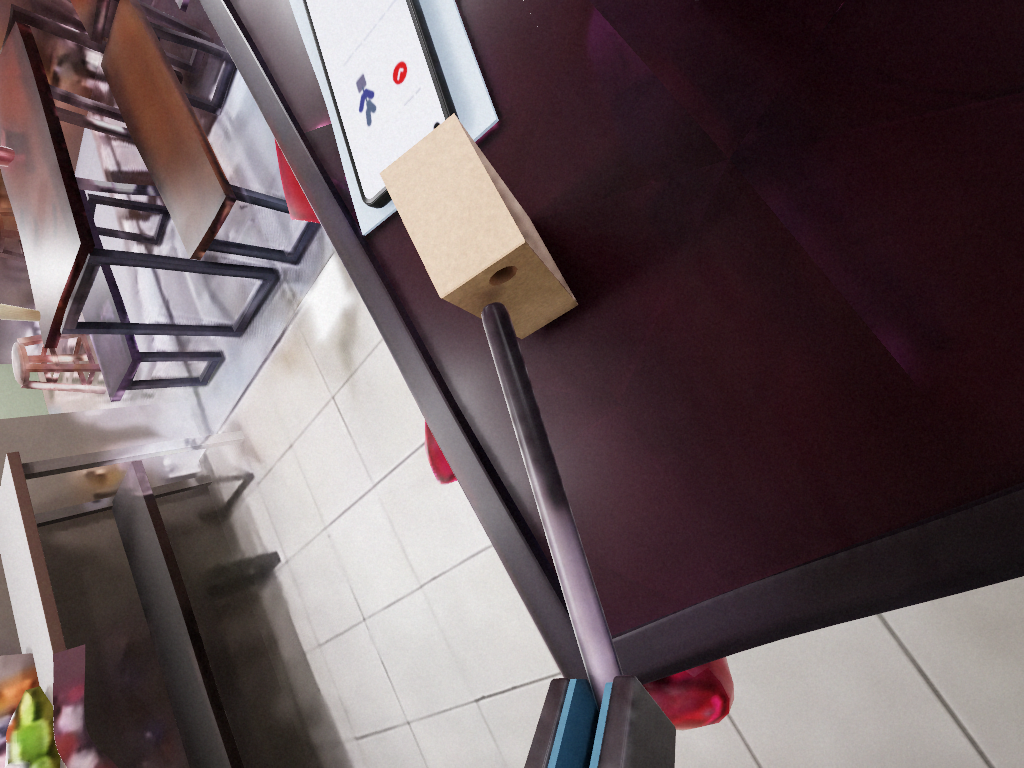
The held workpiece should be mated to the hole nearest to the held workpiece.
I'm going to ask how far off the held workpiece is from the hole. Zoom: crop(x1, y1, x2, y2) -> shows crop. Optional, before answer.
crop(380, 220, 570, 410)
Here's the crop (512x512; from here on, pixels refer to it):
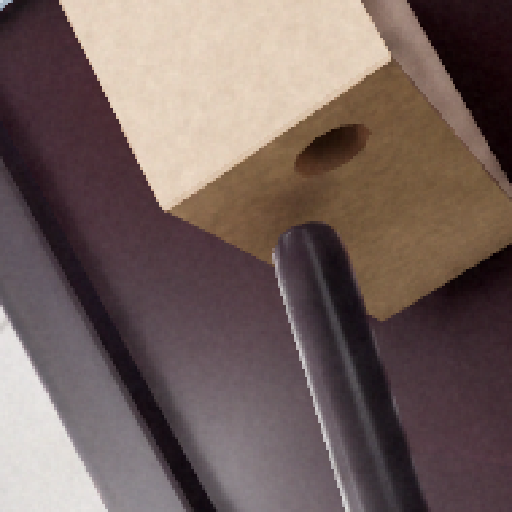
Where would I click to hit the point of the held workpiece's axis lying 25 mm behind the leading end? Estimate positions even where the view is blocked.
(362, 429)
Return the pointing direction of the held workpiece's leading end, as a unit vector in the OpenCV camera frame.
[-0.28, -0.92, 0.27]
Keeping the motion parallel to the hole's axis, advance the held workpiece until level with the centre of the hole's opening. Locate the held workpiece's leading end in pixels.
(284, 199)
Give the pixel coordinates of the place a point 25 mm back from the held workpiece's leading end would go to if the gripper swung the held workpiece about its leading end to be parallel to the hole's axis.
(398, 418)
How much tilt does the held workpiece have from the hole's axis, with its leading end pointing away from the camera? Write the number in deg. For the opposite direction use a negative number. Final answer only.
3.9
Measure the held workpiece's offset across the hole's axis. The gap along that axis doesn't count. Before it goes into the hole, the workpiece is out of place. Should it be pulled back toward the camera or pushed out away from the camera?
Pulled back
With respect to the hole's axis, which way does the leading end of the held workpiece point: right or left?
Right
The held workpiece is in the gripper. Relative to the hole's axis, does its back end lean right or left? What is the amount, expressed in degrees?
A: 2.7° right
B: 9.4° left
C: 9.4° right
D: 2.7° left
B
